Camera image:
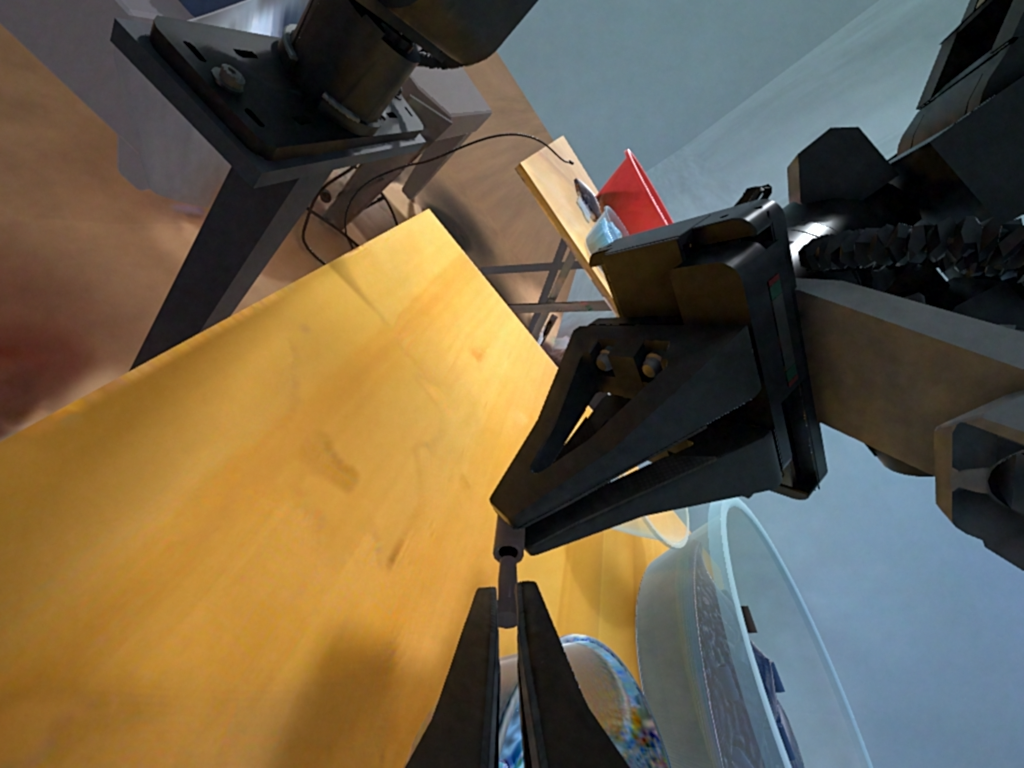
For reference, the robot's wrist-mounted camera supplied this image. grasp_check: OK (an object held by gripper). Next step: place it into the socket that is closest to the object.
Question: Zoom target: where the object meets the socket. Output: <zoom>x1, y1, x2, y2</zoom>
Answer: <zoom>440, 530, 550, 640</zoom>
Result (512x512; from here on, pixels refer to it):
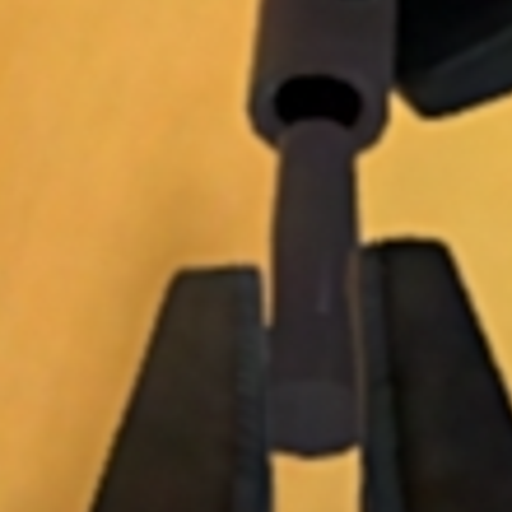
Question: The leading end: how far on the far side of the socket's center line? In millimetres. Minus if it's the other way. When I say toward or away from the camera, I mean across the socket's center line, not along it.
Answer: +1.5
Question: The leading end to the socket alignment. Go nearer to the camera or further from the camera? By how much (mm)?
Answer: 1.5 mm nearer
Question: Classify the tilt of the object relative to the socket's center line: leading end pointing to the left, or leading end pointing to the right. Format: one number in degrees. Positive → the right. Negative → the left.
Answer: -4
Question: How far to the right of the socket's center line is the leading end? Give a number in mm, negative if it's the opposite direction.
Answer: +0.1
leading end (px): (317, 146)
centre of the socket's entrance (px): (317, 112)
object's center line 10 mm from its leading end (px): (313, 308)
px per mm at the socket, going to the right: 17.1
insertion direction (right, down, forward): [0.08, -0.41, 0.91]
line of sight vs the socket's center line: 49°
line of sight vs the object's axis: 51°
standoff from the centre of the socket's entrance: 1.1 mm
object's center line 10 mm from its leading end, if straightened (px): (301, 303)
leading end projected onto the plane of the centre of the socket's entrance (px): (318, 131)
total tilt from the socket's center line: 4°
